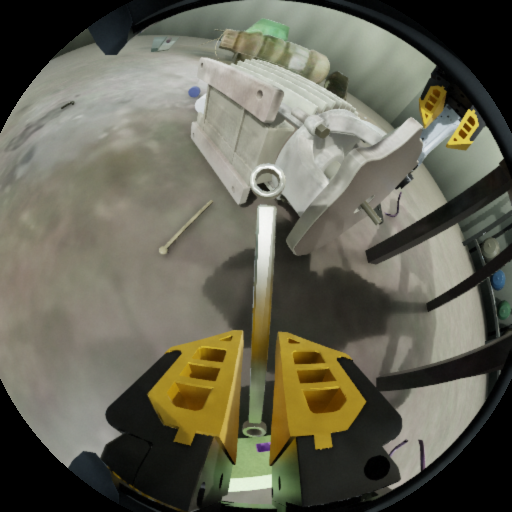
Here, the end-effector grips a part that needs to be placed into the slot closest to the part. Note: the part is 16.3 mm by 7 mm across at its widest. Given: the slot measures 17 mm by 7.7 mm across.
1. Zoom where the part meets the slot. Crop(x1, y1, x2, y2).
crop(190, 360, 290, 460)
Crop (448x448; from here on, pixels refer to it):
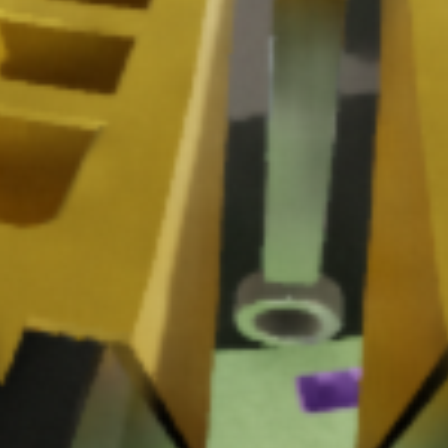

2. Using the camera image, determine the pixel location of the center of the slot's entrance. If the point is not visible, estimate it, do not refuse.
(353, 387)

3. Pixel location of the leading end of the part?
(286, 332)

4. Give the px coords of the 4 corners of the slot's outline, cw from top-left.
(297, 376), (398, 362), (409, 397), (305, 413)

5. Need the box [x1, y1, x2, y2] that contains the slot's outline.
[297, 362, 409, 413]

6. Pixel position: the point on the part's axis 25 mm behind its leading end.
(292, 251)

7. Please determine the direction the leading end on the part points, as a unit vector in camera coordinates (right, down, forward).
[-0.04, 0.99, 0.13]

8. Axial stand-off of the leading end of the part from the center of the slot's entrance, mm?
10.6 mm

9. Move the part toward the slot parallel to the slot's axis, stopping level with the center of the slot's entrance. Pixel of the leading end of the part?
(284, 359)

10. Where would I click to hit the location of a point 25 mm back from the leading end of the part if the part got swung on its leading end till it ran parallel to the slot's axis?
(294, 252)

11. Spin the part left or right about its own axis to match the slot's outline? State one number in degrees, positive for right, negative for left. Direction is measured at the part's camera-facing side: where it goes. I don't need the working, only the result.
+12

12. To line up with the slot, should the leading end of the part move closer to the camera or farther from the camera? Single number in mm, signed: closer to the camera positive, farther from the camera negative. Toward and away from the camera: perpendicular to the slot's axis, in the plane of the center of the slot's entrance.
+4.3

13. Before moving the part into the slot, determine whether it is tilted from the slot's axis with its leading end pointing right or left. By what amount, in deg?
1° right

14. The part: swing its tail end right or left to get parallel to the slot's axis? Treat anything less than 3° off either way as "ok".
ok

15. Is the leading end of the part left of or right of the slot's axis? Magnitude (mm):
12.0 mm left
